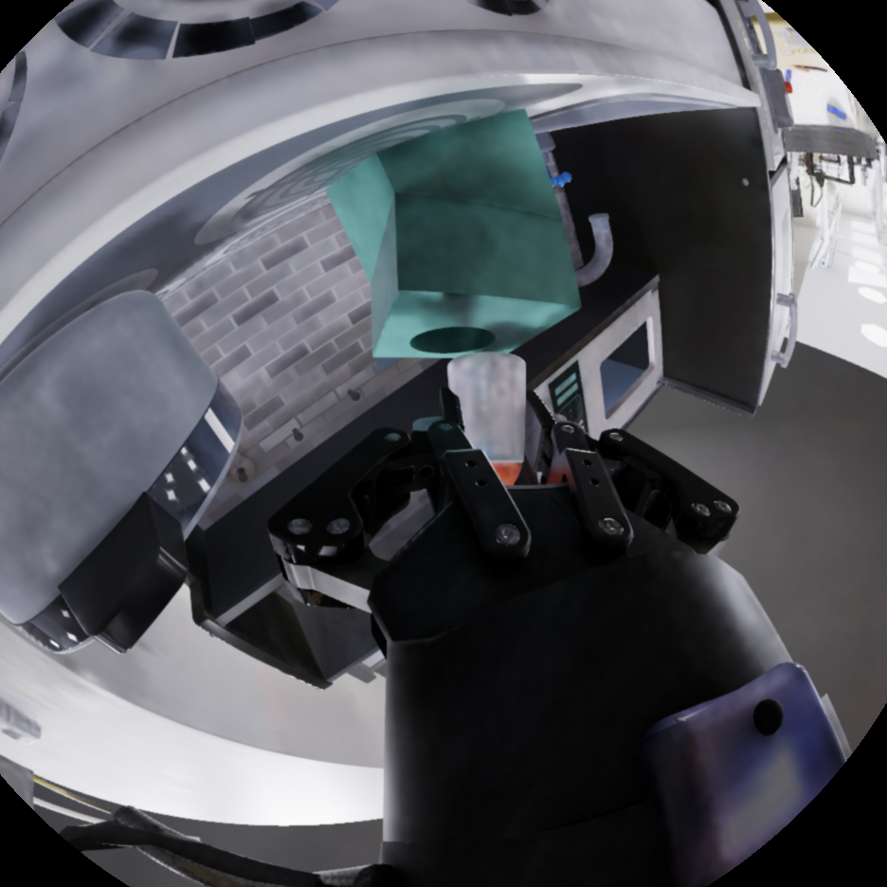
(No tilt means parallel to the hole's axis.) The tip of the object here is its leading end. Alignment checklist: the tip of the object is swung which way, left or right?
right
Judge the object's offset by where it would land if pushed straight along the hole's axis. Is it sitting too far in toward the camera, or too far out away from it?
Too far out away from it
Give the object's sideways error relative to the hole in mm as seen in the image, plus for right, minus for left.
+14.4 mm
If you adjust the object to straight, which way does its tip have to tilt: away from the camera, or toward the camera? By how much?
Toward the camera, 2 degrees
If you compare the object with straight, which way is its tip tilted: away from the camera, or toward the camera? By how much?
Away from the camera, 2 degrees
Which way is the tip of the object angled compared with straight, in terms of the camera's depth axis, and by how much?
Away from the camera, 2°
